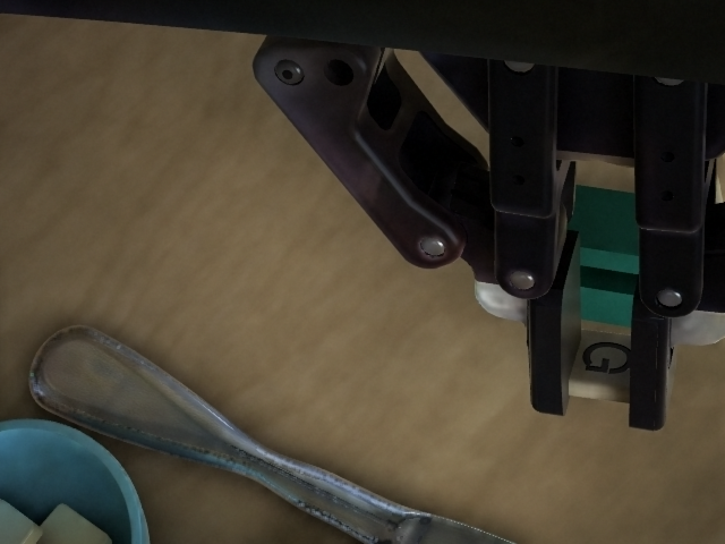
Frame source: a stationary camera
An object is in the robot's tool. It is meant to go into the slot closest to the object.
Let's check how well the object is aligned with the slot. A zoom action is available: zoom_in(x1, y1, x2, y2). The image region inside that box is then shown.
zoom_in(465, 190, 725, 450)
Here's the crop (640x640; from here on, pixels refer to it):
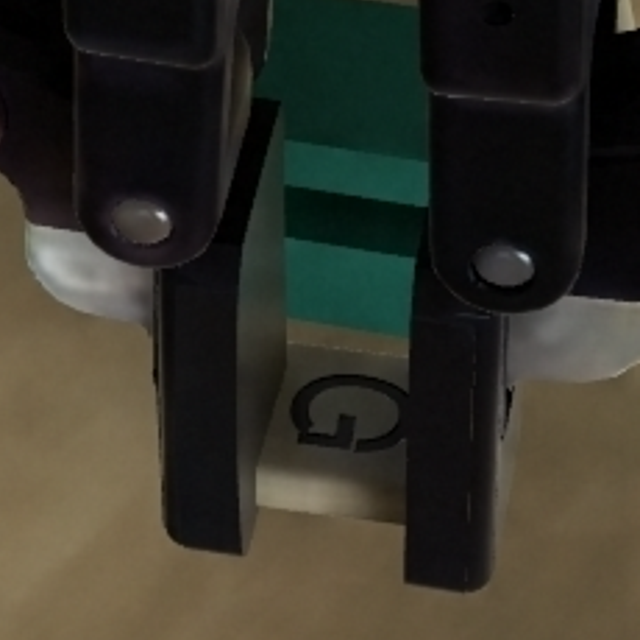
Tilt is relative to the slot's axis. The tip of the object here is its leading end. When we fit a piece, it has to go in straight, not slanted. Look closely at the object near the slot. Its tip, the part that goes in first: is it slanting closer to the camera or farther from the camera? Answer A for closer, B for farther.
B
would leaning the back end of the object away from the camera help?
yes
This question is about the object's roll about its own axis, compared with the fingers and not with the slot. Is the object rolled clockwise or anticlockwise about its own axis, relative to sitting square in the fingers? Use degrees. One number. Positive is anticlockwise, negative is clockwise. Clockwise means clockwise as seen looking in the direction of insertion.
0
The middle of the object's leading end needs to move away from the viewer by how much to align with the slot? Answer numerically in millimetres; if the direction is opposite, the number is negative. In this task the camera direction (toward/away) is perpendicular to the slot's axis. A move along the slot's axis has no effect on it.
7
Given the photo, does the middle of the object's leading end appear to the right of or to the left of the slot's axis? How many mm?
Right, 2 mm
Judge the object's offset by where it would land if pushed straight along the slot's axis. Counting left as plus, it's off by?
-2 mm
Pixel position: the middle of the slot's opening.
(372, 225)
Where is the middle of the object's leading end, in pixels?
(367, 365)
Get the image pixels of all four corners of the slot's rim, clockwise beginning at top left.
(269, 182), (482, 216), (474, 268), (264, 234)
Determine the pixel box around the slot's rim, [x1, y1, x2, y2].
[264, 182, 482, 268]
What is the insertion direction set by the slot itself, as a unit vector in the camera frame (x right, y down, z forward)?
[0.27, -0.66, 0.70]
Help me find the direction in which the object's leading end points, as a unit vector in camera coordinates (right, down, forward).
[0.27, -0.61, 0.74]
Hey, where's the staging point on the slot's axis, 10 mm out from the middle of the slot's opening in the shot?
(357, 292)
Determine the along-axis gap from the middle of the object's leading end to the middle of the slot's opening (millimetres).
26 mm
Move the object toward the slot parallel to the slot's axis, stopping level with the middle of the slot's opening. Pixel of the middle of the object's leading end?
(406, 181)
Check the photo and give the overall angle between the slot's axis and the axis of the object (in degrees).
4°
